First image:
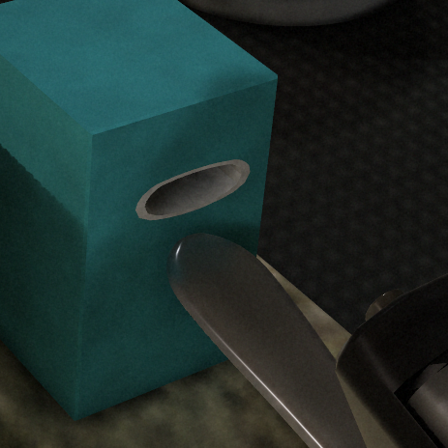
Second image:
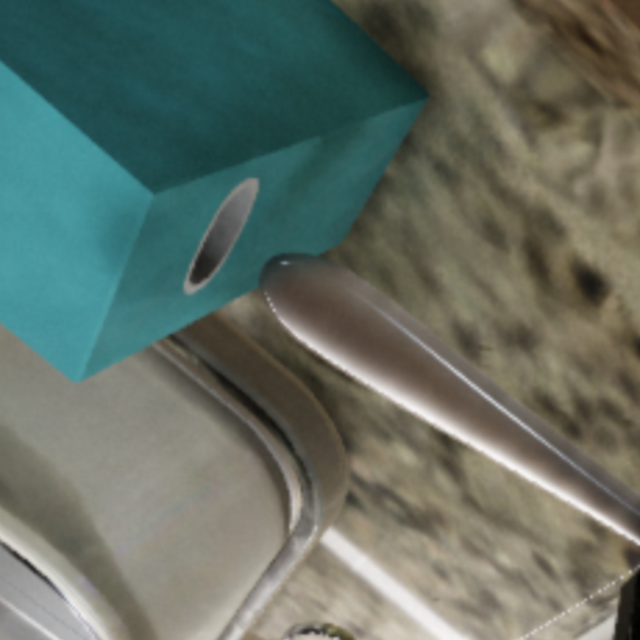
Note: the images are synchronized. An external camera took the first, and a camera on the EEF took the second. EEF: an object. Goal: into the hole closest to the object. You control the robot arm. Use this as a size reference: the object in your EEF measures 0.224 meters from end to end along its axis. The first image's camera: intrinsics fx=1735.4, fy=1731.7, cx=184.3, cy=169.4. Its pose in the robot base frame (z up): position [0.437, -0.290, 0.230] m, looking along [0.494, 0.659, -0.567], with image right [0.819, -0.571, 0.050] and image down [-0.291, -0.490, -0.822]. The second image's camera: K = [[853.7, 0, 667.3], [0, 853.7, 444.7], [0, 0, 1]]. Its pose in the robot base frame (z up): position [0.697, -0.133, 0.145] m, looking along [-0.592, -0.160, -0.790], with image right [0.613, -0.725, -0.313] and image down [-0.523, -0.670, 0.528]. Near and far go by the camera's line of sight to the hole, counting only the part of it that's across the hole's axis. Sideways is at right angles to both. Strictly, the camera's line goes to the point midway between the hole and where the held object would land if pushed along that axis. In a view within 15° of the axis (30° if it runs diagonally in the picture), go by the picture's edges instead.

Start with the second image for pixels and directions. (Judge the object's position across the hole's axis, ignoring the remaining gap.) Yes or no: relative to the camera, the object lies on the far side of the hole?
Yes

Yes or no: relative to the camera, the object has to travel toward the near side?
Yes

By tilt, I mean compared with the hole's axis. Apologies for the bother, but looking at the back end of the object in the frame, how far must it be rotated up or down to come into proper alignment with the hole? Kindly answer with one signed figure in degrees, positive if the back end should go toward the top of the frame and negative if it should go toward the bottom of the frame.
-8°

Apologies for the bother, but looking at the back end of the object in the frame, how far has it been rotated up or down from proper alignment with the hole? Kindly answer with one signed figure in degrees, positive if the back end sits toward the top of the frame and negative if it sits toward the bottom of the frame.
+8°

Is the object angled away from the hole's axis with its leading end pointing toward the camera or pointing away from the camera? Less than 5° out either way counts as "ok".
Toward

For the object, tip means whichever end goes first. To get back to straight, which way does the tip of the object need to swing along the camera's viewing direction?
Away from the camera
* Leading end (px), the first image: (185, 238)
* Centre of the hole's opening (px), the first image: (193, 190)
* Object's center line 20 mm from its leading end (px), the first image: (246, 315)
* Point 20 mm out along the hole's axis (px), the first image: (259, 246)
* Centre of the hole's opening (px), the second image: (220, 238)
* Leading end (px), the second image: (263, 265)
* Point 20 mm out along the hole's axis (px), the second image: (324, 328)
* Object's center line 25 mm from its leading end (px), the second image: (396, 356)
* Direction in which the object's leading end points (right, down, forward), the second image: [-0.76, -0.56, -0.33]
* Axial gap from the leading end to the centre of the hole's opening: 4.8 mm
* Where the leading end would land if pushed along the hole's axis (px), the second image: (239, 244)
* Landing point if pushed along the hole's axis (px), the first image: (171, 225)
